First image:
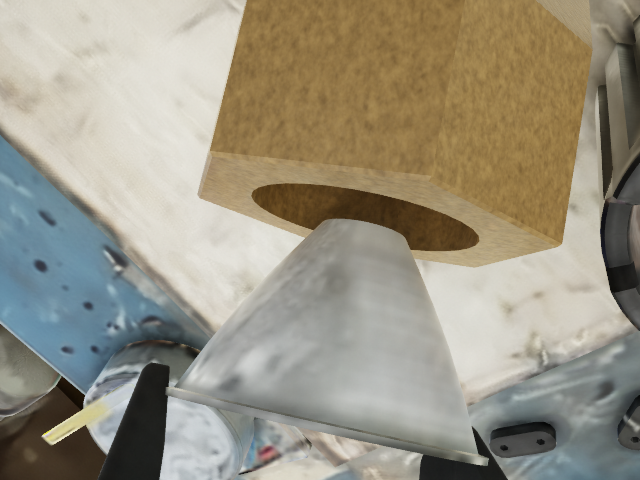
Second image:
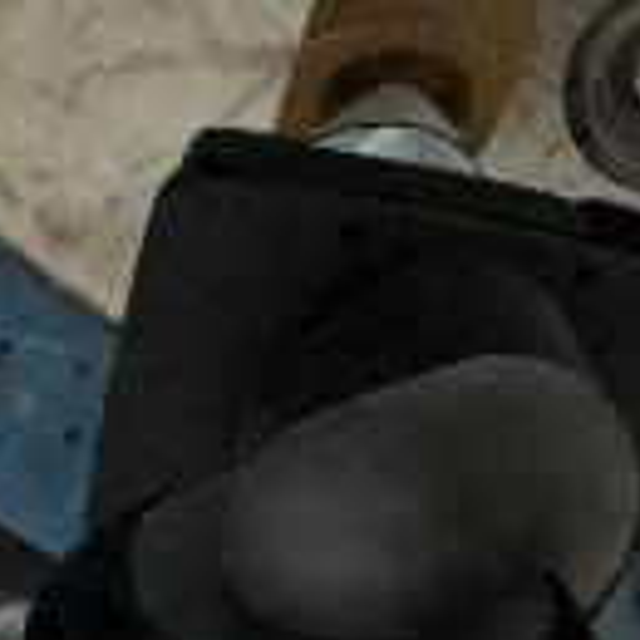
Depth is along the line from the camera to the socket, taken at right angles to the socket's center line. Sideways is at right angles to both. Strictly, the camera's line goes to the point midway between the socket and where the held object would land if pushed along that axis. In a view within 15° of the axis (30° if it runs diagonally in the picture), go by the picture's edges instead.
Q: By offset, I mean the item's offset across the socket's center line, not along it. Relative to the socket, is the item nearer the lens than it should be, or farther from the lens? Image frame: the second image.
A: Nearer
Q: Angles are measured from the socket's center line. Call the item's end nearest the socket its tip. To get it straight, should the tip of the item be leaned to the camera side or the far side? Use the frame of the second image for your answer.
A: Lean it 2° to the camera side.
